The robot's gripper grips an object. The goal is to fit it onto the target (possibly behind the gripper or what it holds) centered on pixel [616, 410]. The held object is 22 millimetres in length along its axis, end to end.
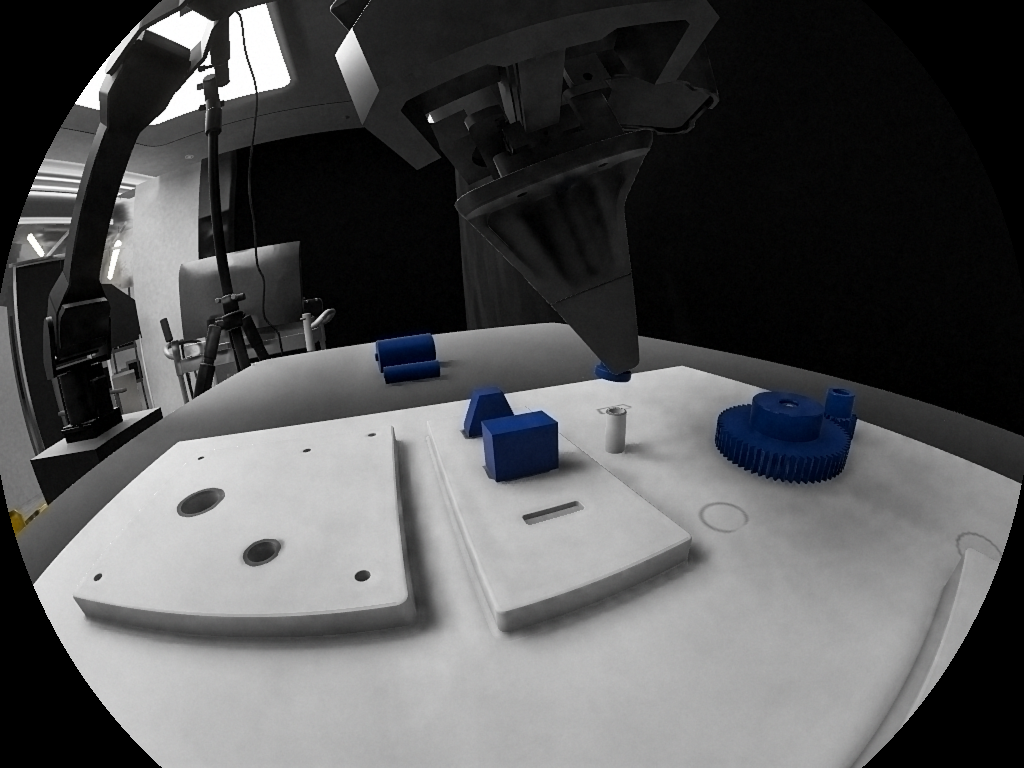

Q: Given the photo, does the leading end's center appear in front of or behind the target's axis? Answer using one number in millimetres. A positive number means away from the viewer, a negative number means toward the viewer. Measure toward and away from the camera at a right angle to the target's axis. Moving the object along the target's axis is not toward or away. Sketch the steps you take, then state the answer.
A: Leading end at (612, 377), target at (616, 410)
Gap along the axis ≈ 13.2 mm
Pushed straight on, it lands at (611, 409)
Its miss has a component of 1.2 px away from the viewer
Scale that way ≈ 0.84 px/mm
Offset = 1.2 / 0.84 = 1.4 mm
Answer: 1.4
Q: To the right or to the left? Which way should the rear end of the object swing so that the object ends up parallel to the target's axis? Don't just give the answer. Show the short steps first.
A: Leading end at (612, 377)
10 mm back along its center line: (616, 352)
If it were straight, that would be at (612, 351)
The difference has a component of 4.6 px to the right
At about 2.58 px/mm, that's 4.6 / 2.58 = 1.8 mm
Its rear end leans asin(1.8 / 10) = 10° that way, so its leading end points to the left
Answer: left
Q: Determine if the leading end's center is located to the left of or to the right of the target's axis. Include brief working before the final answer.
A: Leading end at (612, 377), target at (616, 410)
Gap along the axis ≈ 13.2 mm
Pushed straight on, it lands at (611, 409)
Its miss has a component of 4.7 px to the left
Scale that way ≈ 2.49 px/mm
Offset = 4.7 / 2.49 = 1.9 mm
Answer: left
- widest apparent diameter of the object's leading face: 37 px
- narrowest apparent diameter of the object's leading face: 8 px
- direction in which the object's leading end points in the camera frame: [-0.12, 0.95, 0.28]
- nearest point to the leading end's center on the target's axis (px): (616, 378)
